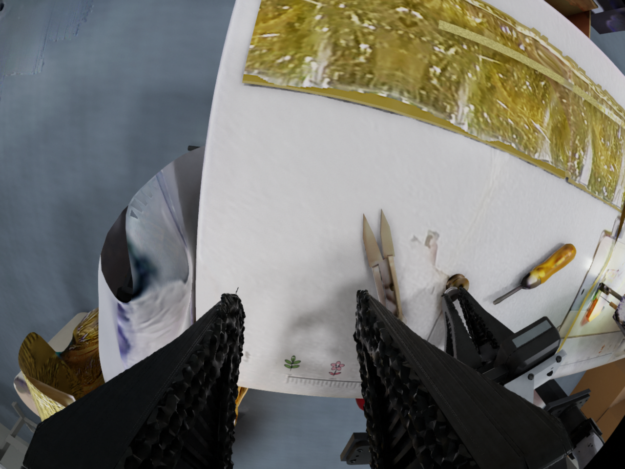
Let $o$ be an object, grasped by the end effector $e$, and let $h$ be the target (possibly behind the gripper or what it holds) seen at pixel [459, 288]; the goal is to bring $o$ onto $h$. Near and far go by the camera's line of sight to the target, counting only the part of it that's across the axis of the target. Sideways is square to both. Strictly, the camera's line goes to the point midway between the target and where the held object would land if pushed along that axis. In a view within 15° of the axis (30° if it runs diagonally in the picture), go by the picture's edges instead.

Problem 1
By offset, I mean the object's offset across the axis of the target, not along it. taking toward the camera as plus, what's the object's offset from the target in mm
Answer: +5.7 mm
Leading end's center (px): (450,293)
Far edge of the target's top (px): (464,294)
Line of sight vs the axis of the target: 44 degrees
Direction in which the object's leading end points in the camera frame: [-0.08, -0.44, 0.89]
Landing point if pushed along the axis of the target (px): (449,292)
